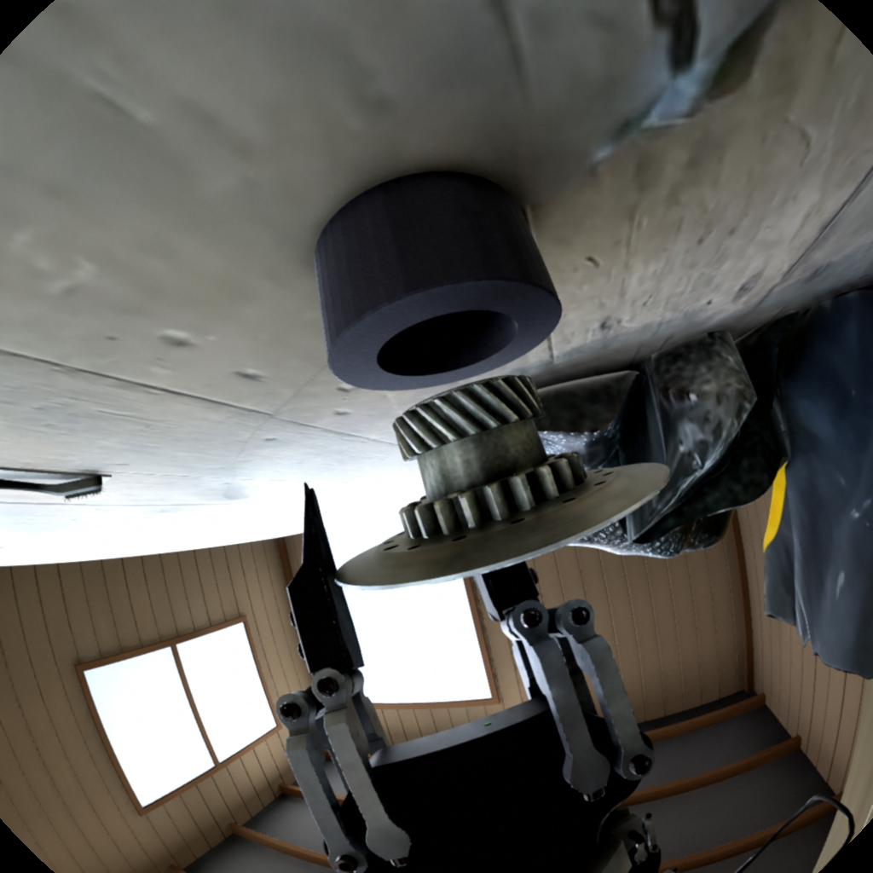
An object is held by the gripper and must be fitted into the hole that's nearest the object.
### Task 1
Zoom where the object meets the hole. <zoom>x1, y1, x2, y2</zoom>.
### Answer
<zoom>240, 250, 620, 630</zoom>
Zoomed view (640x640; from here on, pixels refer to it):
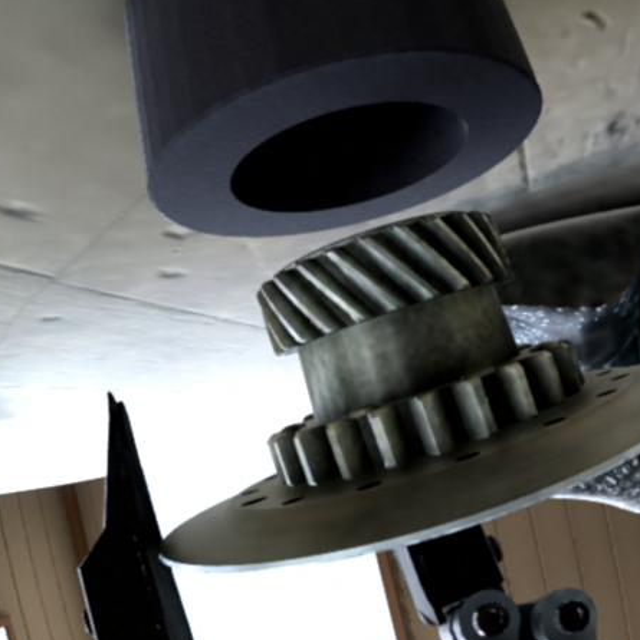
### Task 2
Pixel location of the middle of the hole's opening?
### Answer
[350, 164]
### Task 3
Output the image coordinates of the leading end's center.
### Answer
[372, 249]
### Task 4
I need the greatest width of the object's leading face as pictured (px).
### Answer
242
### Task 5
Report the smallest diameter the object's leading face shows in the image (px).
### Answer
42
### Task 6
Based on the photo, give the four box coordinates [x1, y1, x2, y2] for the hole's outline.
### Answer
[230, 101, 467, 212]
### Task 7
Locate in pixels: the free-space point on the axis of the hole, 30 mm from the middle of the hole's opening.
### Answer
[388, 308]
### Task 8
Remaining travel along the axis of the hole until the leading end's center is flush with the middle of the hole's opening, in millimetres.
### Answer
18.2 mm
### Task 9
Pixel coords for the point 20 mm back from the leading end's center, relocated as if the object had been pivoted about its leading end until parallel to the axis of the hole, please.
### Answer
[398, 350]
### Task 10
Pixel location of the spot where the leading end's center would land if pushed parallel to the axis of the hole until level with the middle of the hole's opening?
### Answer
[349, 165]
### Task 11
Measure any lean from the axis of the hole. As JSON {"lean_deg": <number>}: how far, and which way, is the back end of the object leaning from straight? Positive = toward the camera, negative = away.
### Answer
{"lean_deg": -5}
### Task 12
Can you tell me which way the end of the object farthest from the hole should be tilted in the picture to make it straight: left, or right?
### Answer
Left
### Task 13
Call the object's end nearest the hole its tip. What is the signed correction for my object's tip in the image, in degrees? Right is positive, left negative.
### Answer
4°
